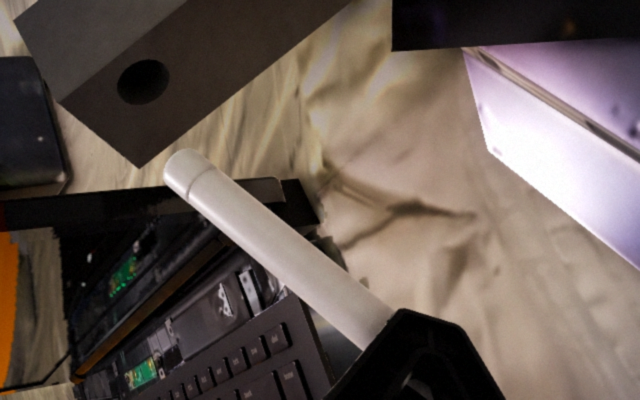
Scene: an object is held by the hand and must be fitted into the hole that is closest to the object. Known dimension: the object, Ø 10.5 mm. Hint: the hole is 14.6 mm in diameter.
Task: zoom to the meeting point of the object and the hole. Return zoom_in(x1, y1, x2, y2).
zoom_in(0, 0, 330, 330)
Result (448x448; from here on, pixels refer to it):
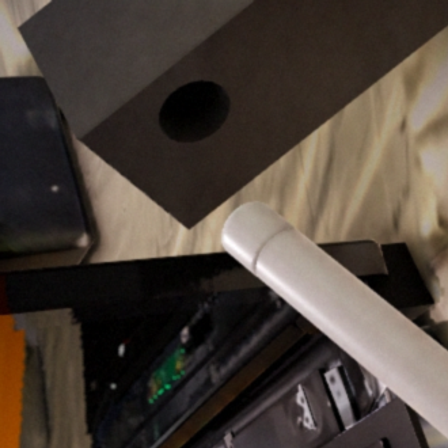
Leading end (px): [240, 222]
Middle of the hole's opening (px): [195, 112]
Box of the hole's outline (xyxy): [159, 81, 229, 142]
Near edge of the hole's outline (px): [179, 87]
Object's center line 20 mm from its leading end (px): [320, 288]
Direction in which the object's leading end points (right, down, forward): [-0.73, -0.56, 0.39]
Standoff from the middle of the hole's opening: 36 mm
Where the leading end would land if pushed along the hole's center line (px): [164, 103]
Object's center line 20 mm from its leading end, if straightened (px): [291, 302]

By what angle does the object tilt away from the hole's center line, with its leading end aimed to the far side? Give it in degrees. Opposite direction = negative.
-7

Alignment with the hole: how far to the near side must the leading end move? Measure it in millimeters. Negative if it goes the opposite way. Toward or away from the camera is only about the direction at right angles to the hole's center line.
-6

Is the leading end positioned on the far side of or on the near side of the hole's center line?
Near side

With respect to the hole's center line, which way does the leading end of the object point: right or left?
Left

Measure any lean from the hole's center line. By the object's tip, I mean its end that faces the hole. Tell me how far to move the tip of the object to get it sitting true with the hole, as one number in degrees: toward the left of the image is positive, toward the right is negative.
-15°
